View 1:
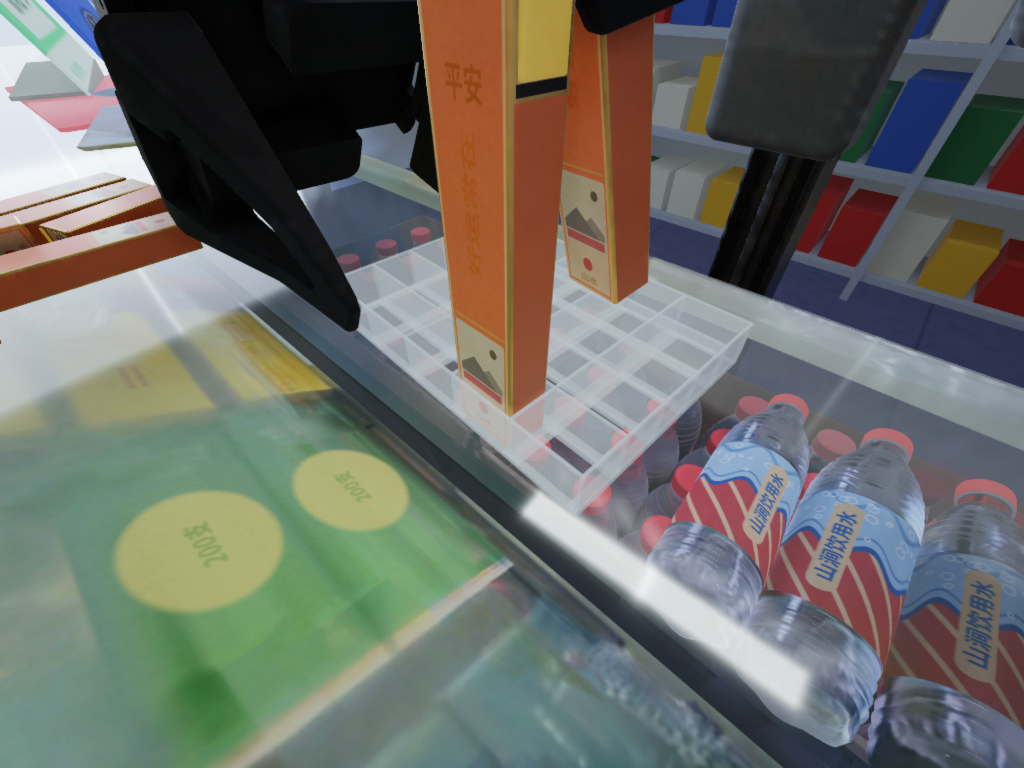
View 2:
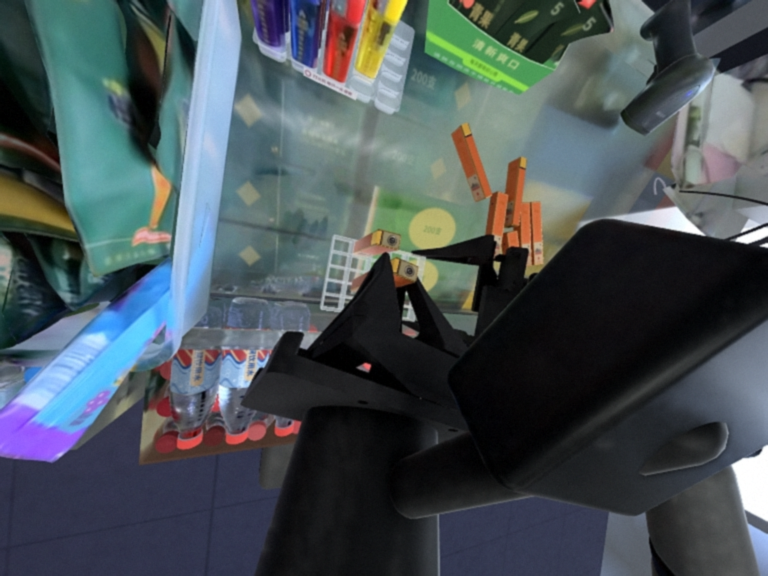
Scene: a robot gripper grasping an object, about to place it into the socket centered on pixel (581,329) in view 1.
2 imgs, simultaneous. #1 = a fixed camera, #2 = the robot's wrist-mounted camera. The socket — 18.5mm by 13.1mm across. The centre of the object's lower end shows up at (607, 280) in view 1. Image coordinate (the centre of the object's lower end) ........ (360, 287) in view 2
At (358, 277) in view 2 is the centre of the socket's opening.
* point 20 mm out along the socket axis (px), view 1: (591, 257)
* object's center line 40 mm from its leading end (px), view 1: (596, 103)
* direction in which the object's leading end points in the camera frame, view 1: [0.21, 0.64, 0.74]
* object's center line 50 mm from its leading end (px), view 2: (384, 278)
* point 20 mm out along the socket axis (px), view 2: (363, 278)
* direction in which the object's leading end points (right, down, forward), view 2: [-0.44, 0.14, 0.89]
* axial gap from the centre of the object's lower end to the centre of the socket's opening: 10.1 mm
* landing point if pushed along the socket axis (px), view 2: (357, 287)
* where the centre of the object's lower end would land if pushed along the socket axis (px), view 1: (601, 314)
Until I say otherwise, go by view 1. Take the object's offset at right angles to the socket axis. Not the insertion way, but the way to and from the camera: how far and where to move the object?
7.9 mm closer to the camera
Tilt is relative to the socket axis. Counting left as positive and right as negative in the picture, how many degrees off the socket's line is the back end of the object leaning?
10.7°
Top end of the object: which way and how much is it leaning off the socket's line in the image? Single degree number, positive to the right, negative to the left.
-10.7°
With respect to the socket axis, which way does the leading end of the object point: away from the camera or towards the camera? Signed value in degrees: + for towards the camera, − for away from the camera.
-7.7
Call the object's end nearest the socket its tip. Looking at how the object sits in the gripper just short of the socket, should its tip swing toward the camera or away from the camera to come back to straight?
Its tip should swing 7.7° toward the camera.
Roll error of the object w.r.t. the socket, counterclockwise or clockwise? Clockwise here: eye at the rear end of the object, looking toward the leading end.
clockwise
